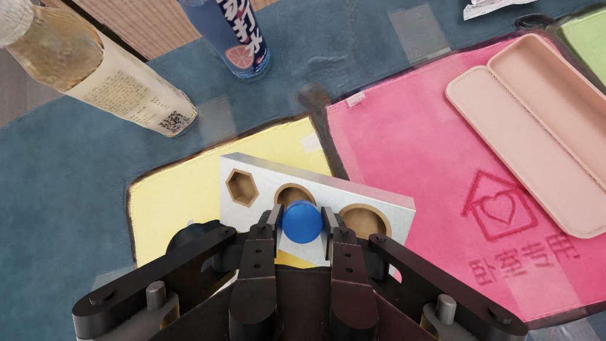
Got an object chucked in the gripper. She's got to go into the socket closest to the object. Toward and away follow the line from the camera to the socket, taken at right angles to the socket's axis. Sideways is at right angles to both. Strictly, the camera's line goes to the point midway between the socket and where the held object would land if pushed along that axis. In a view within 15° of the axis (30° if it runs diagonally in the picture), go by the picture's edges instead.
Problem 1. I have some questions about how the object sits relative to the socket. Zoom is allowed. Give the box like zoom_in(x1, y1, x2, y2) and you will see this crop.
zoom_in(250, 150, 370, 270)
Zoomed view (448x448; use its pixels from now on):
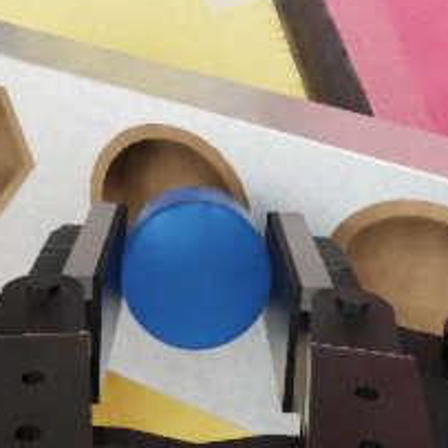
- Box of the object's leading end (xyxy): [124, 185, 264, 326]
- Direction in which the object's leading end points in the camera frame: [-0.01, 0.01, 1.00]

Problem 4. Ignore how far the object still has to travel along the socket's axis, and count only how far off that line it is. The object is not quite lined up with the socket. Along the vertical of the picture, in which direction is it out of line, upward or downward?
Downward

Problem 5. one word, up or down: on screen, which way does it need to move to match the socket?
up
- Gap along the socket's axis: 9.0 mm
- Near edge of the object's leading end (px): (241, 203)
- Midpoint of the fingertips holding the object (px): (194, 264)

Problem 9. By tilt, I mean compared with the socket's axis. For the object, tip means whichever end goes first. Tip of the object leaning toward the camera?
No

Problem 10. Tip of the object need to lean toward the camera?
Yes
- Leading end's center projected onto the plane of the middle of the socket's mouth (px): (211, 237)

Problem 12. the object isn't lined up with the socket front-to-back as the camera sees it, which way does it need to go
back, away from the camera
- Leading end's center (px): (194, 255)
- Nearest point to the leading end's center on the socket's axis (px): (148, 226)
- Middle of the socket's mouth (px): (167, 210)
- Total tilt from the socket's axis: 29 degrees
